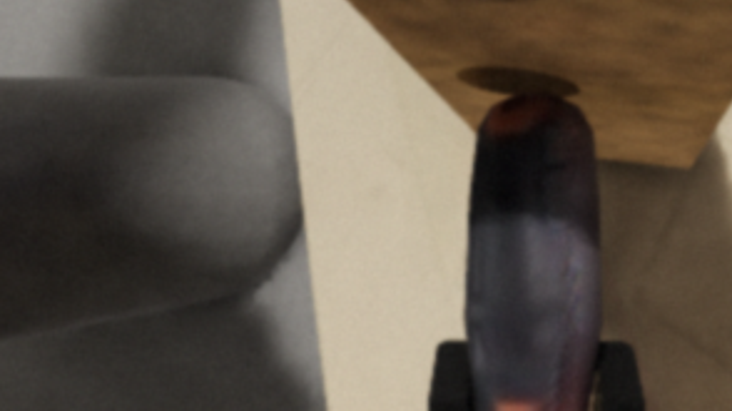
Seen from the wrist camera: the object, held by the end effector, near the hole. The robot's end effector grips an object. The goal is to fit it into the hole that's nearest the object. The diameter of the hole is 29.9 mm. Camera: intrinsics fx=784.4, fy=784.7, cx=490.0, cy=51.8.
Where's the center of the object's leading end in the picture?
(534, 94)
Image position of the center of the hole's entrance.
(517, 83)
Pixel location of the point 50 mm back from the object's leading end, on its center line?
(536, 334)
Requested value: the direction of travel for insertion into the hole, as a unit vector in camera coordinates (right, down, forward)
[0.13, -0.96, 0.26]
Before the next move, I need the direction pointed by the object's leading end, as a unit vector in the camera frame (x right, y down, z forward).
[0.01, -0.97, 0.26]
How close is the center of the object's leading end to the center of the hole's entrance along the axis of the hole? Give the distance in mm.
5.2 mm
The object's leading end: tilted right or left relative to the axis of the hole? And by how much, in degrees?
Left, 7.2°
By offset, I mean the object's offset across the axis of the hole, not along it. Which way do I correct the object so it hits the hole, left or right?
left
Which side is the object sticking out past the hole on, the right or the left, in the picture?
right
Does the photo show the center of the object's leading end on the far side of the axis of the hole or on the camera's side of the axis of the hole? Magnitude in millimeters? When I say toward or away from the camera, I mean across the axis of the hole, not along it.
Unclear from this view: probably between 16.0 mm to the camera's side and 4.0 mm to the camera's side. A closer look or another angle would help.
